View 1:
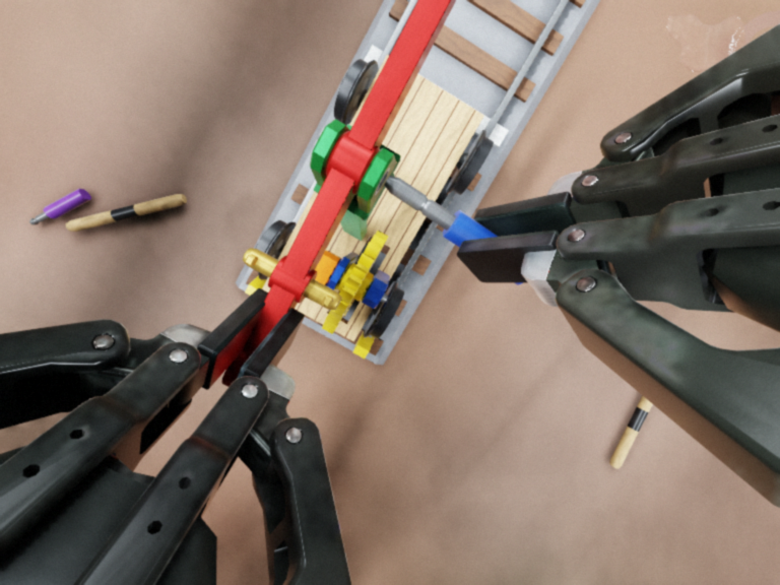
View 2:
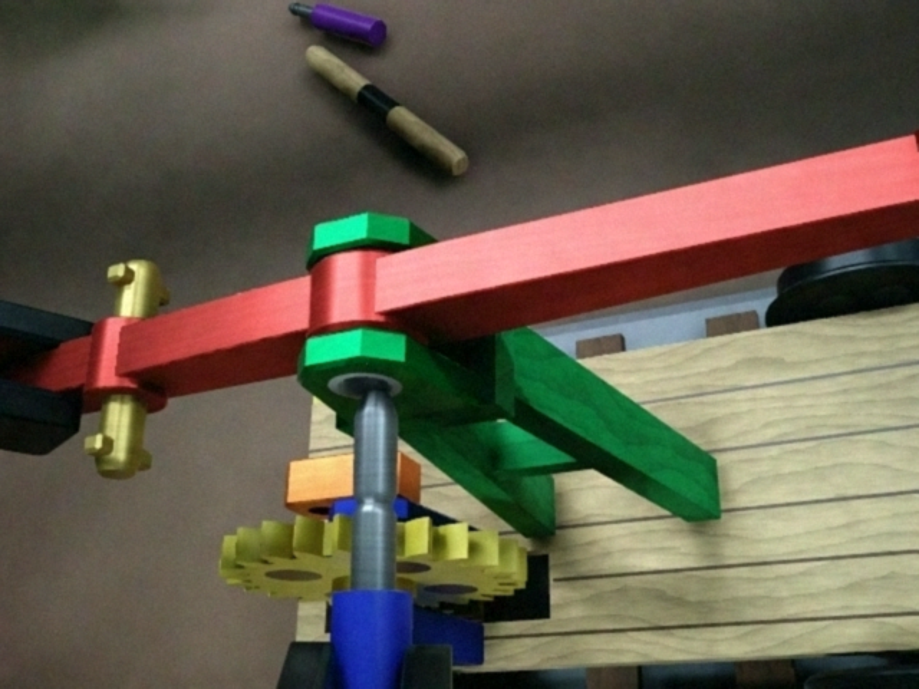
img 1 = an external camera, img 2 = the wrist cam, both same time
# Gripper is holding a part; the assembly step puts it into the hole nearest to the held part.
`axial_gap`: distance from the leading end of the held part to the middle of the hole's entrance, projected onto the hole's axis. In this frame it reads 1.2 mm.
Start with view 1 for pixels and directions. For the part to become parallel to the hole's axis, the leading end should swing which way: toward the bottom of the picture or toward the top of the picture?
down

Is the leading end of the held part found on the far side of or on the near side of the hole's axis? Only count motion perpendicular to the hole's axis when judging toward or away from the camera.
far side

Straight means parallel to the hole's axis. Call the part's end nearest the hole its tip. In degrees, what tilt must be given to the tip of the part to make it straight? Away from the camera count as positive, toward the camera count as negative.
+5°

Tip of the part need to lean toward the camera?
No
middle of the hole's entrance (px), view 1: [382, 181]
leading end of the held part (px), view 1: [386, 180]
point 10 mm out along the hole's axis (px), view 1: [404, 194]
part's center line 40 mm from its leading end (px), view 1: [467, 234]
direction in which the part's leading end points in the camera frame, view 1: [-0.84, -0.51, -0.18]
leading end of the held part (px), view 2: [376, 394]
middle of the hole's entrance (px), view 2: [365, 385]
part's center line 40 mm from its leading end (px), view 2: [372, 651]
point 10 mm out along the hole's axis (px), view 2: [362, 444]
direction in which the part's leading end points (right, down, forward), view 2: [0.00, -0.96, 0.29]
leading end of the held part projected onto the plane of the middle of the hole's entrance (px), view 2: [377, 386]
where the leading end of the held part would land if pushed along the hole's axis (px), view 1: [384, 178]

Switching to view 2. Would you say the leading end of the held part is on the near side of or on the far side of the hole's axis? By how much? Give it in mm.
0 mm
